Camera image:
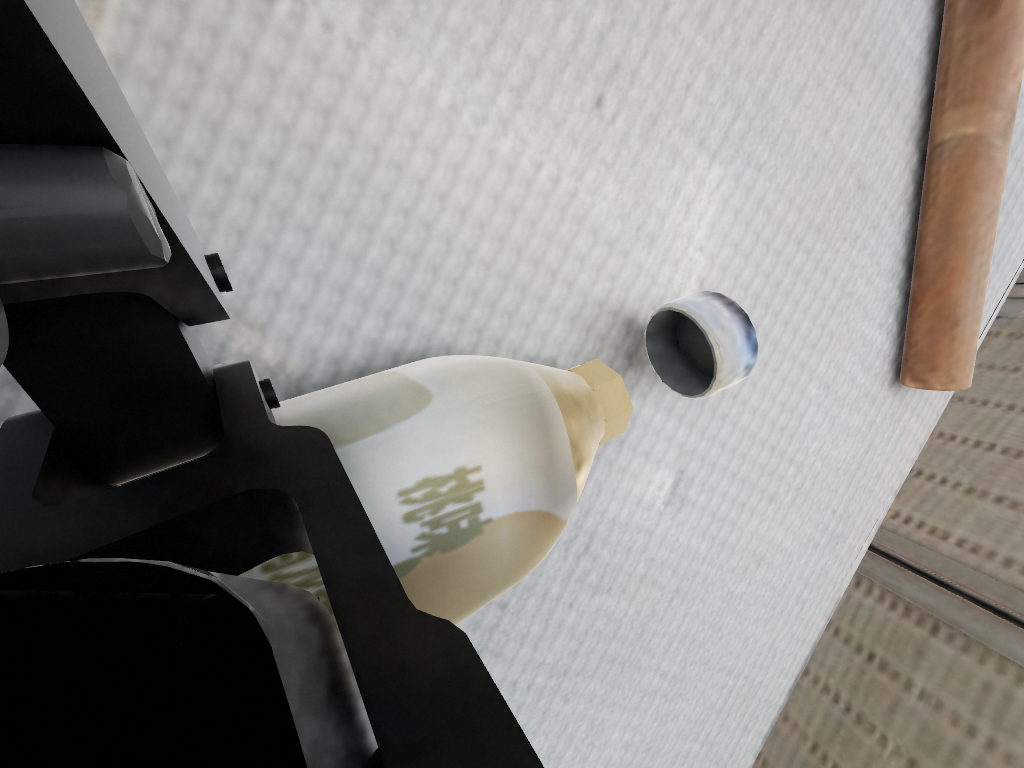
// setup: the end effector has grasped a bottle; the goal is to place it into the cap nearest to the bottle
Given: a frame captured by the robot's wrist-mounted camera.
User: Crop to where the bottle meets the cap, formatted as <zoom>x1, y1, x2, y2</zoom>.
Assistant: <zoom>370, 130, 880, 640</zoom>
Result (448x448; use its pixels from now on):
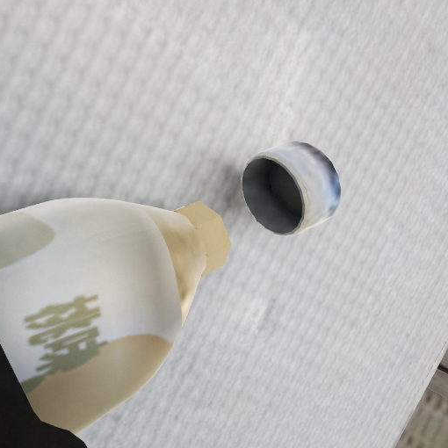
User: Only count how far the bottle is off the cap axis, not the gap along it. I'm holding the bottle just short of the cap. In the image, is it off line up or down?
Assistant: down
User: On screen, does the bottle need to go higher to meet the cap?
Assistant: Yes
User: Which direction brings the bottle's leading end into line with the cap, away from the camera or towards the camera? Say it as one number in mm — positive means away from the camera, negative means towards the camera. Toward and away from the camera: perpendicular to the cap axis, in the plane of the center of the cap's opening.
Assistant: -15.4
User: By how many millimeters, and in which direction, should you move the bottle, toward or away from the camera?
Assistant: 15.4 mm toward the camera
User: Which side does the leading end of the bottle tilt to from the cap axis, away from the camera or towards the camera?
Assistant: Away
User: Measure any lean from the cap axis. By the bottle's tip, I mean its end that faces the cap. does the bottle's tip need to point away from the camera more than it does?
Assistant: no
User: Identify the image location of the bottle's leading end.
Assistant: (202, 234)
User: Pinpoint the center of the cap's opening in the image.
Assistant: (269, 196)
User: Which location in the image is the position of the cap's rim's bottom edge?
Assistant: (287, 233)
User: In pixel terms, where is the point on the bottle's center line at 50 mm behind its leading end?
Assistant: (101, 281)
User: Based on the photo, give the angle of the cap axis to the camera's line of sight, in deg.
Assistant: 53°
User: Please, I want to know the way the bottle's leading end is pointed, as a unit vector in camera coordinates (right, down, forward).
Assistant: [0.83, -0.31, 0.45]
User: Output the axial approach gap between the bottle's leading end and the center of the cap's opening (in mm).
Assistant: 25.7 mm
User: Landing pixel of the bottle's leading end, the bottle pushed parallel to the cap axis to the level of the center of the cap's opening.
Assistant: (252, 213)
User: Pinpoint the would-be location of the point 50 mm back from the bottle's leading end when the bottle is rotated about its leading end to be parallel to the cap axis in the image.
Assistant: (94, 281)
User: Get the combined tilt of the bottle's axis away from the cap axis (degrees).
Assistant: 15°
